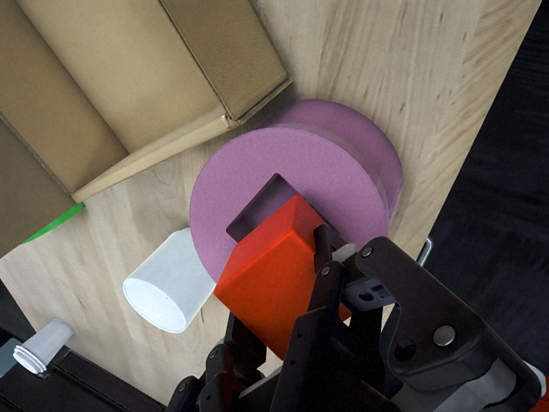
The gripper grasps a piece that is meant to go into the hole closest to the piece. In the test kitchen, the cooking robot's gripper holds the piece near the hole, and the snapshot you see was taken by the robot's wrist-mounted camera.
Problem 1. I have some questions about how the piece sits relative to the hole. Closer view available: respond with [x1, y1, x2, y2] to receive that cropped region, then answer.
[160, 100, 460, 400]
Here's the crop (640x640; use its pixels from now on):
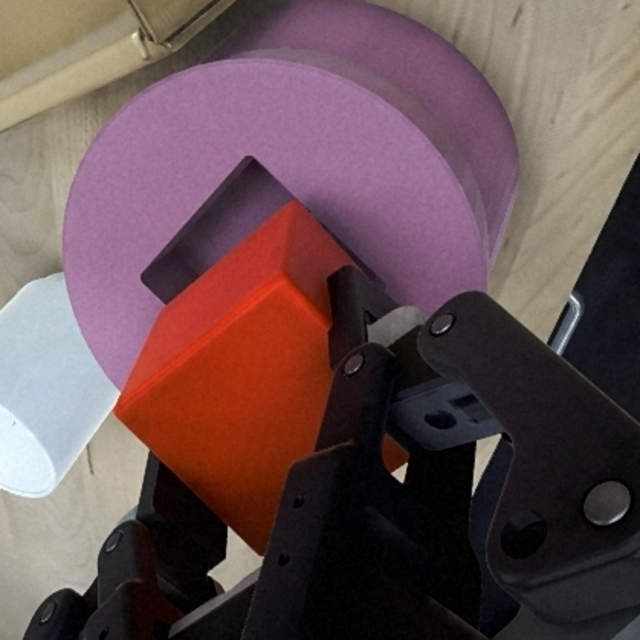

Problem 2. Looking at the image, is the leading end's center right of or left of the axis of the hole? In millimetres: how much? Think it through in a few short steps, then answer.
Leading end at (287, 320), hole at (257, 281)
Gap along the axis ≈ 7.6 mm
Pushed straight in, it lands at (293, 310)
Its miss has a component of 37.2 px right
Scale that way ≈ 3.41 px/mm
Offset = 37.2 / 3.41 = 10.9 mm
Answer: Right, 10.9 mm

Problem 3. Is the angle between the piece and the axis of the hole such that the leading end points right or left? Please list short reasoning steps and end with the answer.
Leading end at (287, 320)
50 mm back along its center line: (273, 420)
If it were straight, that would be at (231, 410)
The difference has a component of 41.2 px right
At about 4.46 px/mm, that's 41.2 / 4.46 = 9.2 mm
Its rear end leans asin(9.2 / 50) = 11° that way, so its leading end points left
Answer: Left

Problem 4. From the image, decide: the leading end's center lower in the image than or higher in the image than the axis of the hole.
Lower

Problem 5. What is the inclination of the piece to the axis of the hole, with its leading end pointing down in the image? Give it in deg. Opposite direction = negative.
-1

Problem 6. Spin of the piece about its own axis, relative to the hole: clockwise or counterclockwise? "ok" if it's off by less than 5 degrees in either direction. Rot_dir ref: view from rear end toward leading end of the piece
Clockwise

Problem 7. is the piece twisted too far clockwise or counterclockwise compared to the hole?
clockwise

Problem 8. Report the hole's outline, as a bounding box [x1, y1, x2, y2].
[137, 152, 389, 399]

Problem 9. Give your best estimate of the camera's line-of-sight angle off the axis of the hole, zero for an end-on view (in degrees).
27 degrees

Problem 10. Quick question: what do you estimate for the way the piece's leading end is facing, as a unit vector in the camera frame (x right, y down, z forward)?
[0.11, -0.32, 0.94]

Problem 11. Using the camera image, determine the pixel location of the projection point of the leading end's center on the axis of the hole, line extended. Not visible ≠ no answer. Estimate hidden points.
(249, 291)
